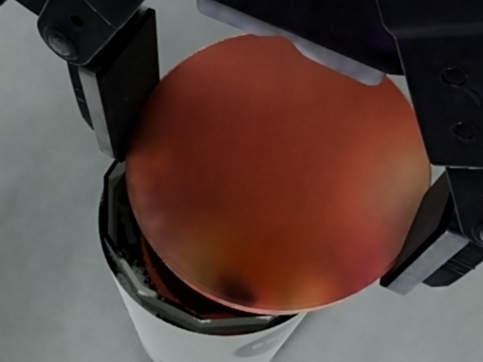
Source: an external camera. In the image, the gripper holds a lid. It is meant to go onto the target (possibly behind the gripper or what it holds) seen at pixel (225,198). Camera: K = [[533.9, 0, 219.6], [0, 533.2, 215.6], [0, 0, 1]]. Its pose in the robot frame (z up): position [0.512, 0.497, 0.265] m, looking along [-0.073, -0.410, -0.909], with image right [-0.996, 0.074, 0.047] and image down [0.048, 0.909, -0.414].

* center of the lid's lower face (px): (274, 173)
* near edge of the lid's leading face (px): (248, 312)
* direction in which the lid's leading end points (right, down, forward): [0.02, 0.32, 0.95]
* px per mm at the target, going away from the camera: 3.2
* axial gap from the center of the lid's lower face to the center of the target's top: 8.0 mm
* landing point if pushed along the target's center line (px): (270, 186)

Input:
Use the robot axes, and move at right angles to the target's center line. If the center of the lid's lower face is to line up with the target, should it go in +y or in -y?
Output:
+y

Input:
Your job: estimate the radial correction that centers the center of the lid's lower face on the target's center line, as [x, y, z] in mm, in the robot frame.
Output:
[12.9, 3.1, 0.0]

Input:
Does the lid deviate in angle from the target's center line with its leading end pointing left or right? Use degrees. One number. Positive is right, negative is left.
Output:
+3

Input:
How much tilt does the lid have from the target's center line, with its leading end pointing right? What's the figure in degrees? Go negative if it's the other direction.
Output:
+3

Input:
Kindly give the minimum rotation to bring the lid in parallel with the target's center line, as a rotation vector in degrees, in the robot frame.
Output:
[5, -4, 0]

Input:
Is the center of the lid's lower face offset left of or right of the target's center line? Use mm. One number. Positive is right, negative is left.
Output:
+11.6

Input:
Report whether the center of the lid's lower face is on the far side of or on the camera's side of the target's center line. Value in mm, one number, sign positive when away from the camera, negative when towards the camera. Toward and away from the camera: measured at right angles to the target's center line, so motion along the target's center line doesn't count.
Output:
+6.5

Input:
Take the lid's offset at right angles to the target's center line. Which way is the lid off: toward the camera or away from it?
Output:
Away from the camera, 6.5 mm.

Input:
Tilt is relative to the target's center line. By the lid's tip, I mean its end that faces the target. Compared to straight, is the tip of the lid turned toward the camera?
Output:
No

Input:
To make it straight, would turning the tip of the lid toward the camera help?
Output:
Yes

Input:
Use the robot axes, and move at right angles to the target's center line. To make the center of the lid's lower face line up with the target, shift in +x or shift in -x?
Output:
+x
